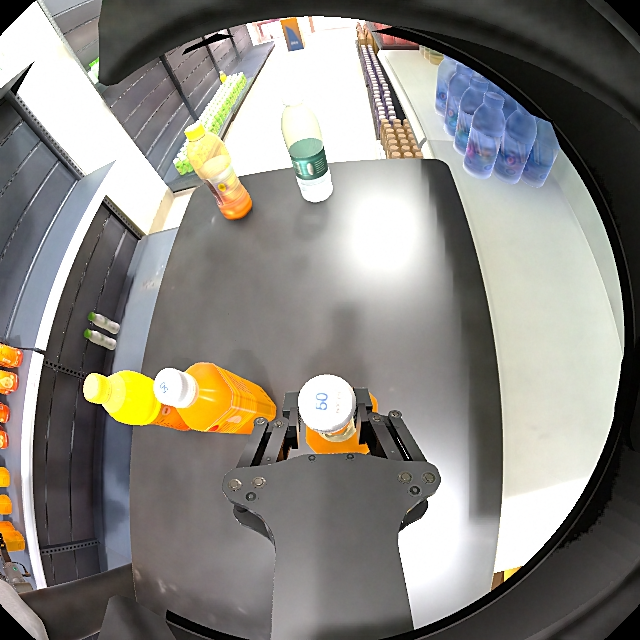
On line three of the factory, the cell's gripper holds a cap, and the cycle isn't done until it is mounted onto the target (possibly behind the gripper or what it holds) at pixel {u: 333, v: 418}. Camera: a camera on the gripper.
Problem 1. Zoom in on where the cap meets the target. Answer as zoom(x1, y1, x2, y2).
zoom(260, 350, 360, 450)
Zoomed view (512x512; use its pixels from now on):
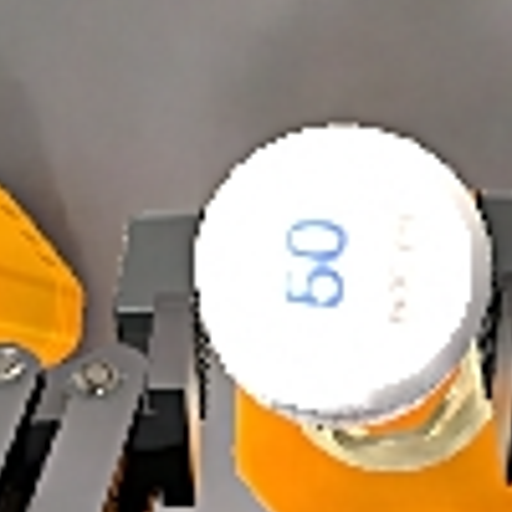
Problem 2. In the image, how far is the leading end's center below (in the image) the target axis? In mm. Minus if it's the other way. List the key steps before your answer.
Leading end at (341, 294), target at (376, 352)
Gap along the axis ≈ 25.3 mm
Pushed straight on, it lands at (369, 310)
Its miss has a component of 41.7 px up in the image
Scale that way ≈ 7.29 px/mm
Offset = 41.7 / 7.29 = 5.7 mm
So: -5.7
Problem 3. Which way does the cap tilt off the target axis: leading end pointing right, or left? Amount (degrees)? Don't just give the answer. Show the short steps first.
Leading end at (341, 294)
20 mm back along its center line: (343, 266)
If it were straight, that would be at (312, 278)
The difference has a component of 30.3 px right
At about 9.31 px/mm, that's 30.3 / 9.31 = 3.3 mm
Its back end leans asin(3.3 / 20) = 9° that way, so its leading end points left
So: 9° left
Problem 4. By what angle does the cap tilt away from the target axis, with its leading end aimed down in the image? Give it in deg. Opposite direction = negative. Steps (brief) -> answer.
Leading end at (341, 294)
20 mm back along its center line: (343, 266)
If it were straight, that would be at (312, 278)
The difference has a component of 11.9 px up in the image
At about 9.25 px/mm, that's 11.9 / 9.25 = 1.3 mm
Its back end leans asin(1.3 / 20) = 4° that way, so its leading end points down in the image
So: 4
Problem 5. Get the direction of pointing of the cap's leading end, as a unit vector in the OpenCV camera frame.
[0.01, 0.44, 0.90]
